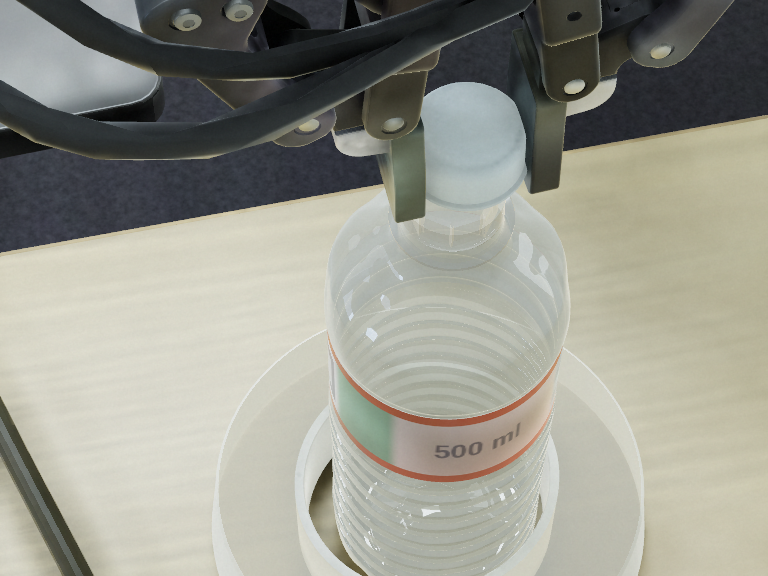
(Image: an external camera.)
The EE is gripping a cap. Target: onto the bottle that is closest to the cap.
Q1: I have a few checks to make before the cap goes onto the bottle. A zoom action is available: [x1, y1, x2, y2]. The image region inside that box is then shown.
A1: [340, 30, 580, 270]
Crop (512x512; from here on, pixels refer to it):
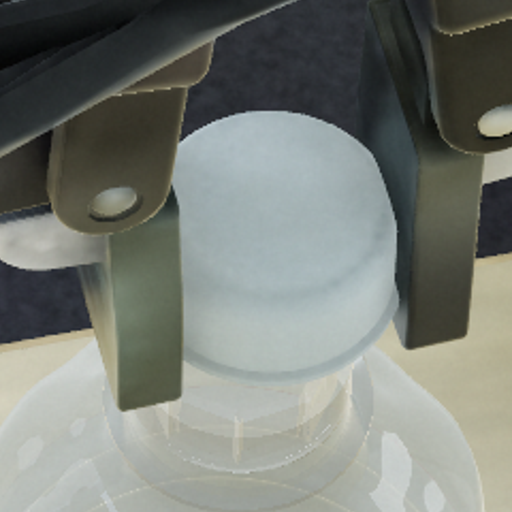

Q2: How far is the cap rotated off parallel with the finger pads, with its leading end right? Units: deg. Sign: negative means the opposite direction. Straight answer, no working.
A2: 0

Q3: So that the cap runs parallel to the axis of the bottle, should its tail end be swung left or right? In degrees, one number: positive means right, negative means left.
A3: 0

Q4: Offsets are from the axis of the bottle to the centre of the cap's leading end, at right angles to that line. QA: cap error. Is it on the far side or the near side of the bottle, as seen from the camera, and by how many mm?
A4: Near side, 1.9 mm

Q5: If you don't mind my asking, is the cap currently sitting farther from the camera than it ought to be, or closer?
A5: closer

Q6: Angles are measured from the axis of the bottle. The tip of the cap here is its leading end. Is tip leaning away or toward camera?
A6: away
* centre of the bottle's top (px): [241, 339]
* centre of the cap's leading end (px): [268, 272]
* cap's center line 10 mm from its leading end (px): [270, 221]
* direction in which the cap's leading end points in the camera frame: [0.01, 0.48, 0.88]
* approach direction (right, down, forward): [0.00, 0.51, 0.86]
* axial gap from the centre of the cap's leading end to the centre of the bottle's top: 16.3 mm
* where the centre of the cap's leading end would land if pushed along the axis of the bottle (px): [263, 355]
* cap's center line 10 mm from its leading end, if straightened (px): [271, 218]
